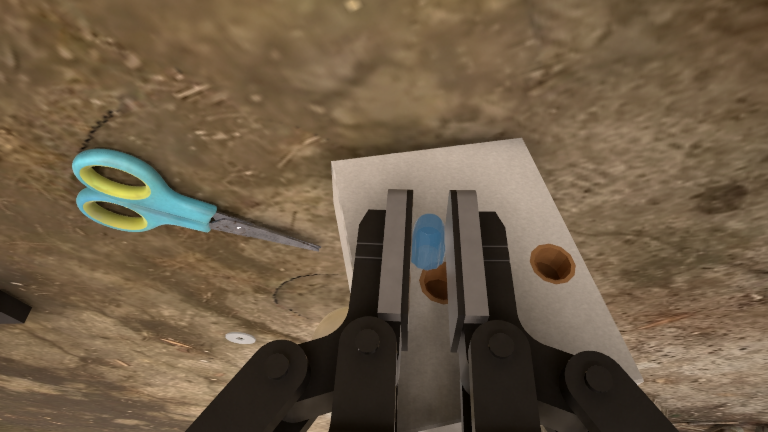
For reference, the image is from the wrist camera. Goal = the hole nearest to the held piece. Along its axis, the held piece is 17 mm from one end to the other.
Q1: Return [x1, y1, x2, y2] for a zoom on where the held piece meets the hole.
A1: [370, 200, 490, 320]
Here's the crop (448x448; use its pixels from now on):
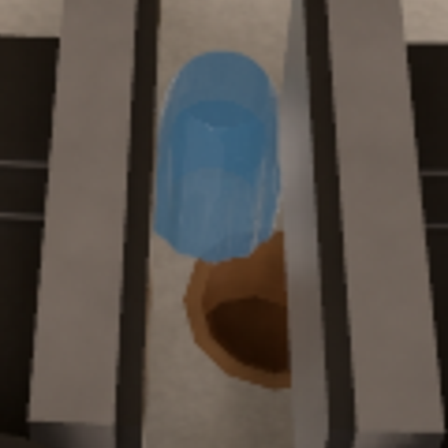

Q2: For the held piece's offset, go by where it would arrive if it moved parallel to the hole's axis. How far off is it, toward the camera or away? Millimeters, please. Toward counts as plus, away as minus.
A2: -3.7 mm

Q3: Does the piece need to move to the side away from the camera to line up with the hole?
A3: No

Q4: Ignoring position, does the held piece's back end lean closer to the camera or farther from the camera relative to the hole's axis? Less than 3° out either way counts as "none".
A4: none

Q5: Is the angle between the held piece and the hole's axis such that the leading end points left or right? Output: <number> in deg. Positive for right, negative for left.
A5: 5

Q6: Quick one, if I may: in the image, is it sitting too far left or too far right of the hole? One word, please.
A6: left

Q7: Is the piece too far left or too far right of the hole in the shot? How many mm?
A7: Left, 7.3 mm
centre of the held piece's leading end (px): (212, 206)
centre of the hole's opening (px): (272, 306)
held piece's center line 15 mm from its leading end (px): (221, 103)
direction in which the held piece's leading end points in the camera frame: [0.03, 0.60, 0.80]
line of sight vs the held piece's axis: 32°
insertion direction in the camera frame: [-0.05, 0.56, 0.82]
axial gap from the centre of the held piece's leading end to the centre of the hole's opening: 0.0068 m
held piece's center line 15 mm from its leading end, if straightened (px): (237, 110)
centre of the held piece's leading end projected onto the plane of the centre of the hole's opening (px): (202, 245)
